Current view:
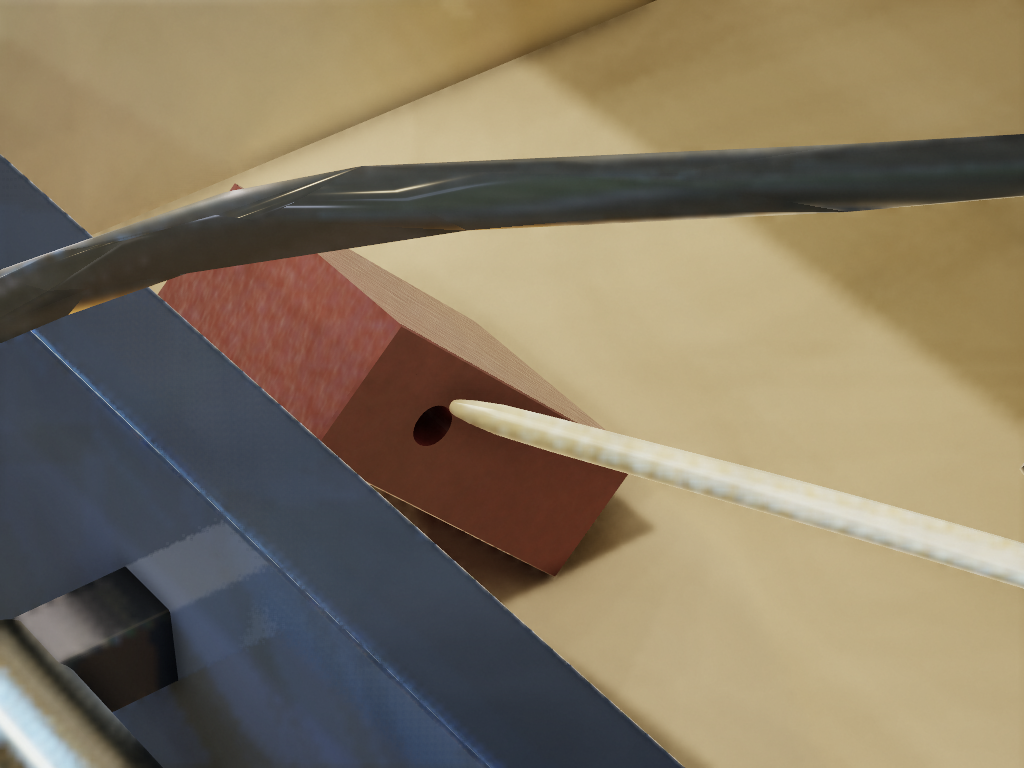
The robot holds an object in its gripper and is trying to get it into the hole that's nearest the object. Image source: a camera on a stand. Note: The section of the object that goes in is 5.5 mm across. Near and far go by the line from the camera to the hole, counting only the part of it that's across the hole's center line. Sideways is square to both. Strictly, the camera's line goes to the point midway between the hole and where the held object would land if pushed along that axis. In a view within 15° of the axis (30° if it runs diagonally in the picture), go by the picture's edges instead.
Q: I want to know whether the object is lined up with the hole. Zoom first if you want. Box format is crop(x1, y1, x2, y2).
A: crop(340, 260, 570, 490)
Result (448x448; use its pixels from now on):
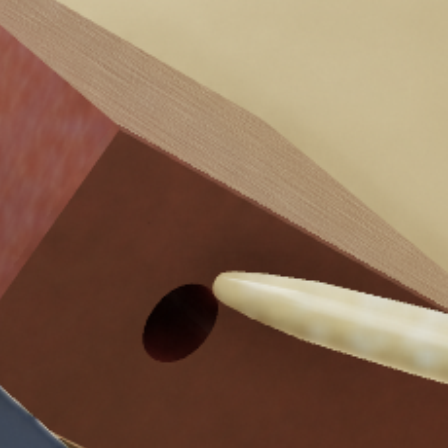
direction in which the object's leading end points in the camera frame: [-0.52, -0.14, 0.84]
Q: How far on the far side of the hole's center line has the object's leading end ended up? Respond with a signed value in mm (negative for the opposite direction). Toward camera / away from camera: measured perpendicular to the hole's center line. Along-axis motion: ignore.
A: -7
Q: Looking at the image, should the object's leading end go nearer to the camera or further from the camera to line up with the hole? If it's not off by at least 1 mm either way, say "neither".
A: further
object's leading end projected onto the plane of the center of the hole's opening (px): [175, 246]
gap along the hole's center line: 7 mm
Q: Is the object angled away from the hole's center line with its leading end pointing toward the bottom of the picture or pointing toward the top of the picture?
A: down
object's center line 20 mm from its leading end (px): [342, 320]
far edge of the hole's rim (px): [203, 342]
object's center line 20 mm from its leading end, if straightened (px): [354, 400]
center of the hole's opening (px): [180, 323]
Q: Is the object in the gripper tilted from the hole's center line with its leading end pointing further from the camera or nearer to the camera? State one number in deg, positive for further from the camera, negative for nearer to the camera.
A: 19
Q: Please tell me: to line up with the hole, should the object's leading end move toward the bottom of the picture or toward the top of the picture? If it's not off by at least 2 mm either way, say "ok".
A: down
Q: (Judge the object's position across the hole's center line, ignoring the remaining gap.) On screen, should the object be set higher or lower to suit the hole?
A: lower
